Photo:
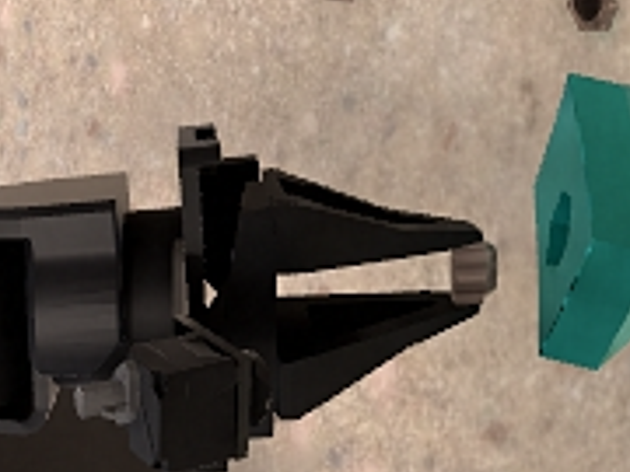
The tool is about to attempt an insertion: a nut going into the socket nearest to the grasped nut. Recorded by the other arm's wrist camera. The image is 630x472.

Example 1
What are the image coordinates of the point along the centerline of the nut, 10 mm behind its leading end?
[467, 269]
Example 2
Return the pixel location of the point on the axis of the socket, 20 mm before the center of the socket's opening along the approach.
[505, 219]
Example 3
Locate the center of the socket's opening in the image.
[558, 232]
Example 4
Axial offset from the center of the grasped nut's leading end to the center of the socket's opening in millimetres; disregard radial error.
20 mm
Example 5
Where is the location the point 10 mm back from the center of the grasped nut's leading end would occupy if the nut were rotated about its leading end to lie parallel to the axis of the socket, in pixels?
[468, 261]
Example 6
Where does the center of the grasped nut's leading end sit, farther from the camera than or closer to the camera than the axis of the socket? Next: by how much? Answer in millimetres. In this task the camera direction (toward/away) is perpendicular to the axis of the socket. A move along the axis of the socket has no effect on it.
Unclear from this view: probably between 2 mm closer and 18 mm farther. A closer look or another angle would help.
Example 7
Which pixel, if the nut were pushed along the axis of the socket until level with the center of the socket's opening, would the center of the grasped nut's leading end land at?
[548, 280]
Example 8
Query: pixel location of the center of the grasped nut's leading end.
[495, 267]
